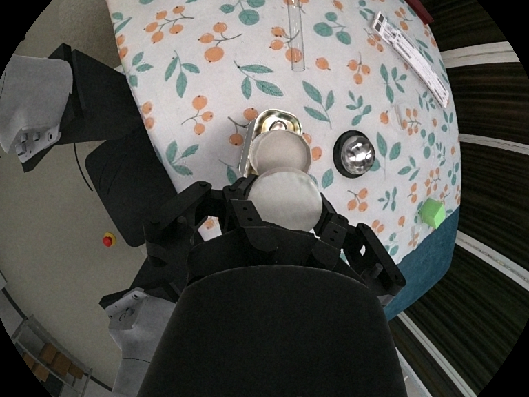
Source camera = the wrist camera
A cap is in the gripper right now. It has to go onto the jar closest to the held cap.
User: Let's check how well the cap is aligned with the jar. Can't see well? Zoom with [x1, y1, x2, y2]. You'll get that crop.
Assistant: [190, 60, 430, 300]
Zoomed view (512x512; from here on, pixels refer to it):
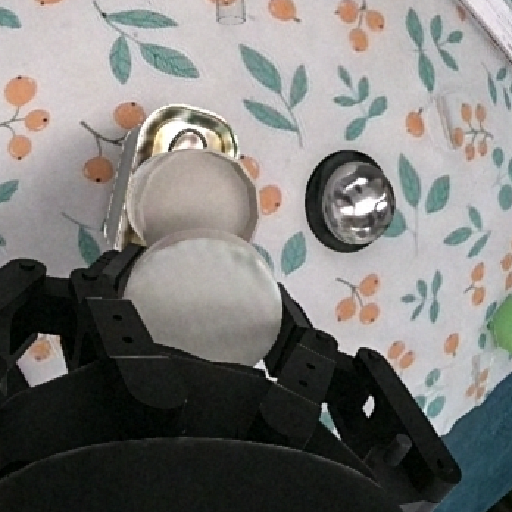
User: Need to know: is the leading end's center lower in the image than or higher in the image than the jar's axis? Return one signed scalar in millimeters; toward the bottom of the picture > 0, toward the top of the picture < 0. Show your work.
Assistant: Leading end at (201, 302), jar at (202, 211)
Gap along the axis ≈ 14.2 mm
Pushed straight on, it lands at (191, 291)
Its miss has a component of 80.3 px toward the bottom of the picture
Scale that way ≈ 2.57 px/mm
Offset = 80.3 / 2.57 = 31.2 mm
So: 31.2
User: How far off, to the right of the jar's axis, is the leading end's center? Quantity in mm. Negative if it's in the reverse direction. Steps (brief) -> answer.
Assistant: Leading end at (201, 302), jar at (202, 211)
Gap along the axis ≈ 14.2 mm
Pushed straight on, it lands at (191, 291)
Its miss has a component of 9.4 px to the left
Scale that way ≈ 2.53 px/mm
Offset = 9.4 / 2.53 = 3.7 mm
So: -3.7
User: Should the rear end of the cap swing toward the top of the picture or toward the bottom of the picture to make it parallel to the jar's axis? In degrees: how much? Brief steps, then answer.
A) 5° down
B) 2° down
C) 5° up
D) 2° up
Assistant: Leading end at (201, 302)
10 mm back along its center line: (202, 314)
If it were straight, that would be at (209, 311)
The difference has a component of 2.5 px toward the bottom of the picture
At about 2.79 px/mm, that's 2.5 / 2.79 = 0.9 mm
Its rear end leans asin(0.9 / 10) = 5° that way, so its leading end points toward the top of the picture
So: C
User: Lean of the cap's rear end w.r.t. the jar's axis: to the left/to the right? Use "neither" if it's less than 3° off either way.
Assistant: left
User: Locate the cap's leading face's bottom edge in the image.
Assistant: (198, 368)
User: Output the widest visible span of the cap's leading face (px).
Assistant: 151
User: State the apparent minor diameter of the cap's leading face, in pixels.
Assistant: 139
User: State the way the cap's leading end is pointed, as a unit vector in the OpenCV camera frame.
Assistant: [0.07, -0.38, 0.92]
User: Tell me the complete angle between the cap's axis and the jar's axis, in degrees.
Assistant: 15
